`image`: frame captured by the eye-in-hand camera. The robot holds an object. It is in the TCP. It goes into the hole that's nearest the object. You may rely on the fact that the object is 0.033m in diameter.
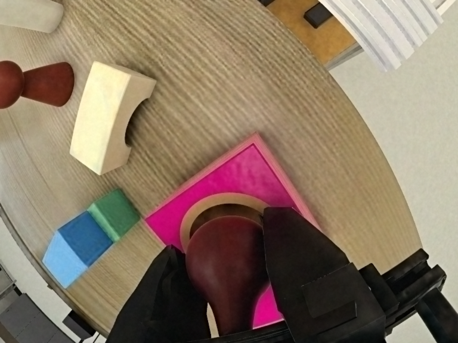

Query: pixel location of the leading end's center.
(230, 243)

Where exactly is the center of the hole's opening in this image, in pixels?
(233, 244)

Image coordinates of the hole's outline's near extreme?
(242, 204)

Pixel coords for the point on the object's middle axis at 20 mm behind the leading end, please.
(232, 284)

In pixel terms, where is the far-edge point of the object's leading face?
(224, 267)

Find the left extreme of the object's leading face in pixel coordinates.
(193, 239)

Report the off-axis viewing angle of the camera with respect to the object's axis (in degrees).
43

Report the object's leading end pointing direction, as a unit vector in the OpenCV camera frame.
[-0.03, -0.41, 0.91]

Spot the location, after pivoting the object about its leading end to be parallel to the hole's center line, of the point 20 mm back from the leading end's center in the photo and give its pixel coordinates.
(221, 278)

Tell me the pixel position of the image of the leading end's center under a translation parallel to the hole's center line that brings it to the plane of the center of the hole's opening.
(232, 237)

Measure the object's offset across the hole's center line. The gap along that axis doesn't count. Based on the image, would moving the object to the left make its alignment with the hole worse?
Yes

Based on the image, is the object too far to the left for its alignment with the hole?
Yes

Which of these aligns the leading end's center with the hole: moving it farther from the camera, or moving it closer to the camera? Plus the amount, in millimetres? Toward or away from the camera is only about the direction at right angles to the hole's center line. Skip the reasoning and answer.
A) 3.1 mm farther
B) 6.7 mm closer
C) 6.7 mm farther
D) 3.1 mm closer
A

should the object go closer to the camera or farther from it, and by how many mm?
farther from the camera, 3.1 mm

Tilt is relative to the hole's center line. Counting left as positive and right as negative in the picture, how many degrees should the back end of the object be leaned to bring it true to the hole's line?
11°

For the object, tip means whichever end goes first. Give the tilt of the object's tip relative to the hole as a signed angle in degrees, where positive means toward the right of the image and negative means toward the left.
-11°

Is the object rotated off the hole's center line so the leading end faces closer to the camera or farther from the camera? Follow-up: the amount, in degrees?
6 degrees closer
